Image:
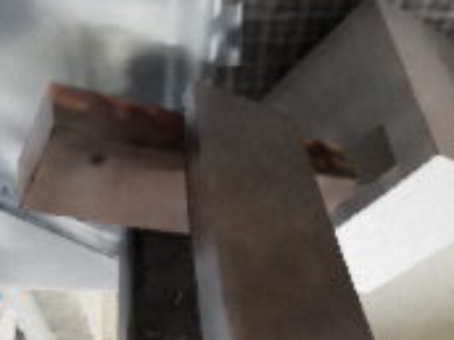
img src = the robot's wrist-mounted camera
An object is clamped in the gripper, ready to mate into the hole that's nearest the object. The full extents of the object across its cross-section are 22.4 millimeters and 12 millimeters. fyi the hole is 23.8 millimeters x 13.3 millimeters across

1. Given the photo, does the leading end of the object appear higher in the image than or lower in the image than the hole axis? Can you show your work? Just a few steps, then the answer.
Leading end at (322, 194), hole at (356, 168)
Gap along the axis ≈ 13.7 mm
Pushed straight in, it lands at (363, 206)
Its miss has a component of 34.0 px toward the bottom of the picture
Scale that way ≈ 3.96 px/mm
Offset = 34.0 / 3.96 = 8.6 mm
=> lower
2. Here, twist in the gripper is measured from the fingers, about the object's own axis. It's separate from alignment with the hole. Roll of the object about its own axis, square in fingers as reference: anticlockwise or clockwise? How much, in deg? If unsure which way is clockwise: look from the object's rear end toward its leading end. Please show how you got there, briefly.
Across its leading end, its midline runs from (297, 224) to (348, 161)
Square in the fingers, that would run from (296, 223) to (349, 162)
So it's rolled about 2° anticlockwise
=> 2 degrees anticlockwise
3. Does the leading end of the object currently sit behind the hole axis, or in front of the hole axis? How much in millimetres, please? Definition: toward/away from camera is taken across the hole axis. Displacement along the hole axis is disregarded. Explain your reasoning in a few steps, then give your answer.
Leading end at (322, 194), hole at (356, 168)
Gap along the axis ≈ 13.7 mm
Pushed straight in, it lands at (363, 206)
Its miss has a component of 18.3 px toward the viewer
Scale that way ≈ 2.72 px/mm
Offset = 18.3 / 2.72 = 6.7 mm
=> 6.7 mm in front
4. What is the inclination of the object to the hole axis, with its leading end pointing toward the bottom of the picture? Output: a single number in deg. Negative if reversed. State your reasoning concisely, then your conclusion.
Leading end at (322, 194)
50 mm back along its center line: (118, 163)
If it were straight, that would be at (126, 129)
The difference has a component of 34.9 px toward the bottom of the picture
At about 5.2 px/mm, that's 34.9 / 5.2 = 6.7 mm
Its rear end leans asin(6.7 / 50) = 8° that way, so its leading end points toward the top of the picture
=> -8
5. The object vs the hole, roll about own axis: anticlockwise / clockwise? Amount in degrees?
11 degrees anticlockwise
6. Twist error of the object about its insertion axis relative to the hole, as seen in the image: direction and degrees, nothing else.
counterclockwise 11°
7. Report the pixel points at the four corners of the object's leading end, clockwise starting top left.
(338, 143), (360, 180), (306, 244), (288, 206)
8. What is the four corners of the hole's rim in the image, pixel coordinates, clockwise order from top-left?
(321, 172), (382, 122), (396, 164), (330, 213)
